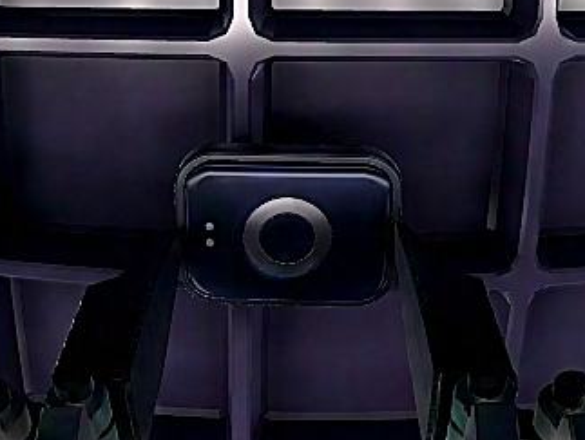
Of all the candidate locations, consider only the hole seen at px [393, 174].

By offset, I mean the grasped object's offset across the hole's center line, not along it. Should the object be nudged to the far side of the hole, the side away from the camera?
No
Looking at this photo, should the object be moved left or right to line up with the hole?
It should be moved right.
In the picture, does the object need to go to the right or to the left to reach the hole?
It needs to go to the right.
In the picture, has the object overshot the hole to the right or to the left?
It has overshot to the left.
